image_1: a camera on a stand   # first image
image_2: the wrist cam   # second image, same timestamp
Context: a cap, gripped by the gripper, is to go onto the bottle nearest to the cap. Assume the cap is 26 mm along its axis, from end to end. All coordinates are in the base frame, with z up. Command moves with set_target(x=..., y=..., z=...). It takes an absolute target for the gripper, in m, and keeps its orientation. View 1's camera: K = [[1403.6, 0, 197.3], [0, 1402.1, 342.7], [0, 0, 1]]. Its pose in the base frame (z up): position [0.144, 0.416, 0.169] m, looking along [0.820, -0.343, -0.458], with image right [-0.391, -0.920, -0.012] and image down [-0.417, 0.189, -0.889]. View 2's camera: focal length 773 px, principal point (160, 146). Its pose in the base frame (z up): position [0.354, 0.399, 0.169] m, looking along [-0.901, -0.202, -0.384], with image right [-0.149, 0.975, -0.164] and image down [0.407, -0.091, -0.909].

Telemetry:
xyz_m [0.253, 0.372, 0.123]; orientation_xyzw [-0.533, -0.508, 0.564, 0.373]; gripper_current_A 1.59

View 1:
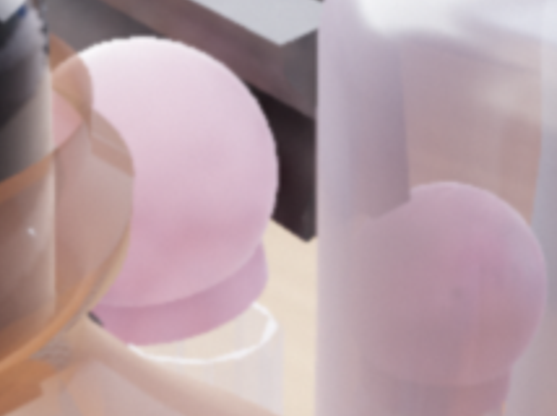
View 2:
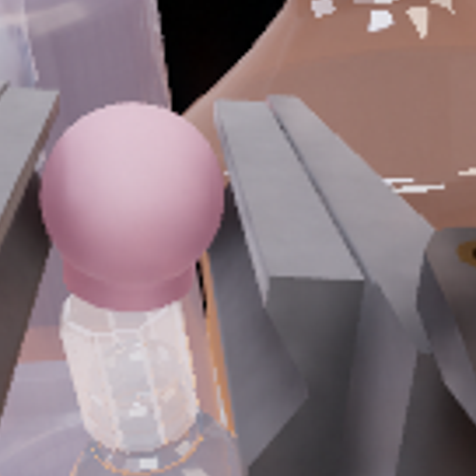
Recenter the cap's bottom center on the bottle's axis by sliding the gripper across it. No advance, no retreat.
set_target(x=0.253, y=0.370, z=0.123)
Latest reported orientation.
[-0.533, -0.508, 0.564, 0.373]
